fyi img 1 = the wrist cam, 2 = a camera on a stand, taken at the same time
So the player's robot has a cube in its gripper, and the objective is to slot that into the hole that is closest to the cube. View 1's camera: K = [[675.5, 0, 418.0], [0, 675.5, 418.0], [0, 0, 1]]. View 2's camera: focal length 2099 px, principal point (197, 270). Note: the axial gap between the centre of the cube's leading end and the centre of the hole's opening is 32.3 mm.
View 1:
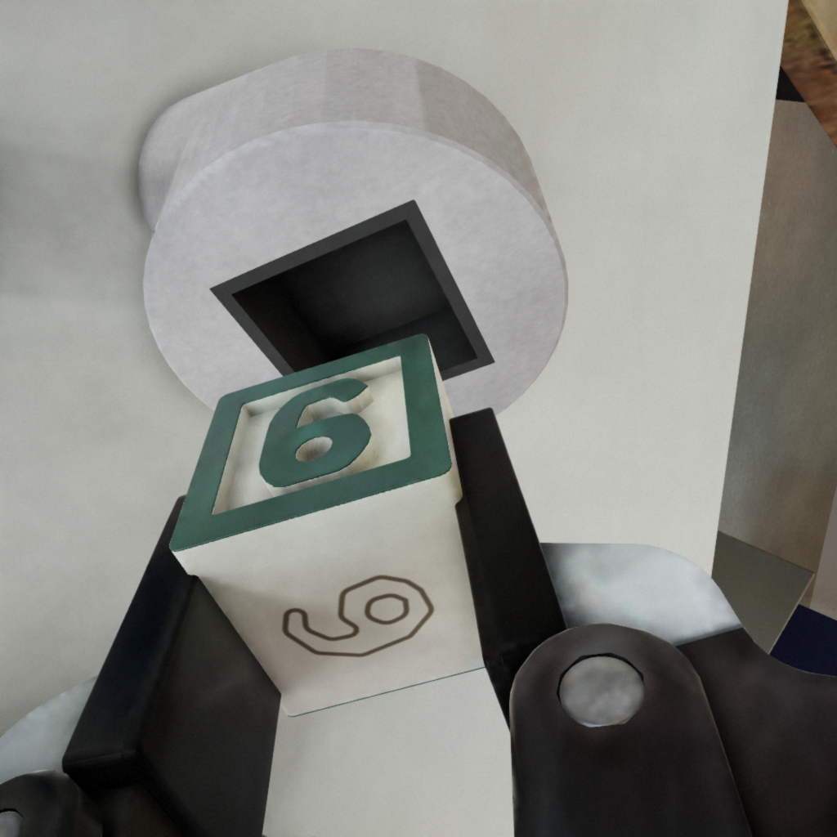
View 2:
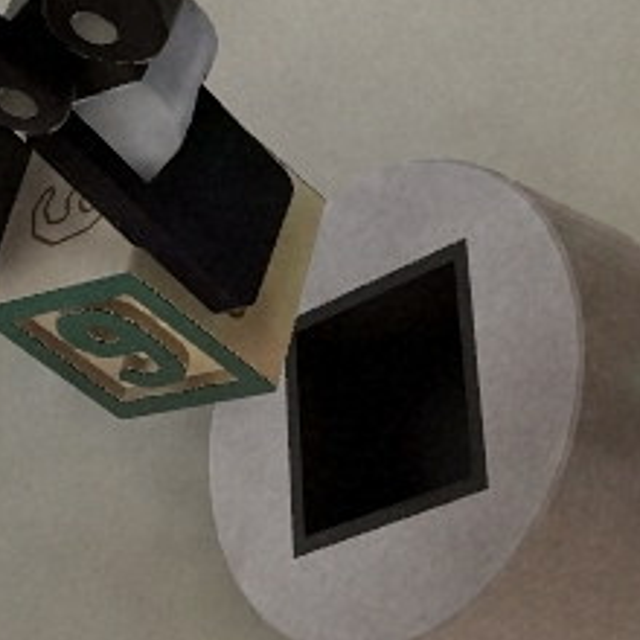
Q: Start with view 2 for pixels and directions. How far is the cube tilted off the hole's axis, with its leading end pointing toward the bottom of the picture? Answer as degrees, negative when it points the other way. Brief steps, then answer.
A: Leading end at (224, 312)
30 mm back along its center line: (79, 196)
If it were straight, that would be at (55, 251)
The difference has a component of 59.4 px toward the top of the picture
At about 7.66 px/mm, that's 59.4 / 7.66 = 7.8 mm
Its back end leans asin(7.8 / 30) = 15° that way, so its leading end points toward the bottom of the picture
Final answer: 15
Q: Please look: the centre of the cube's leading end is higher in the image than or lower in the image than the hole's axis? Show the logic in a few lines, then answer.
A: Leading end at (224, 312), hole at (378, 400)
Gap along the axis ≈ 32.3 mm
Pushed straight in, it lands at (384, 370)
Its miss has a component of 29.8 px toward the top of the picture
Scale that way ≈ 6.75 px/mm
Offset = 29.8 / 6.75 = 4.4 mm
Final answer: Higher
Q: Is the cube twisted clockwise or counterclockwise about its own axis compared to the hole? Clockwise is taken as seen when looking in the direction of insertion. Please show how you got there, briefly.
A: Across its leading end, its midline runs from (198, 406) to (249, 222)
Matched to the hole, that would run from (209, 403) to (237, 226)
So it's rolled about 8° clockwise
Final answer: Clockwise
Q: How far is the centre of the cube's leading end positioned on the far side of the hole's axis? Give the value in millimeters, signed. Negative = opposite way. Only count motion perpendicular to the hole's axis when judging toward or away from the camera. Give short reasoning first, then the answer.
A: View 2: leading end at (224, 312), hole at (378, 400)
View 1: leading end at (358, 449), hole at (361, 328)
Let g be the gap along the axis, d the offset away from view 2's camera, and s the offset downward in view 2
s ≈ -4.4 mm
In view 2 it looks 24.1 mm out along the axis: 0.73 g + 0.69 d + 0.01 s = 24.1
In view 1 it looks -0.6 mm across the axis (right is positive): -1.0 d - 0.09 s = -0.6
Solving: g = 32.1 mm, d = 1.0 mm
Final answer: 1.0
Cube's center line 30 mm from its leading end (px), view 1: (359, 611)
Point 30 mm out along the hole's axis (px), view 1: (362, 456)
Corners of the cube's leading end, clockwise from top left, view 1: (217, 395), (426, 331), (480, 497), (302, 547)
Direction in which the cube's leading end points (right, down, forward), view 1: [-0.08, -0.55, 0.83]
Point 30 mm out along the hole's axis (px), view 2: (229, 348)
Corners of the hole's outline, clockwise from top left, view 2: (294, 332), (454, 259), (472, 476), (304, 537)
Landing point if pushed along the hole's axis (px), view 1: (358, 308)
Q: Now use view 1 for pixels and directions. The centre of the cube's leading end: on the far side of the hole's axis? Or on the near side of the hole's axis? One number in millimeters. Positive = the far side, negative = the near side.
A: -4.5
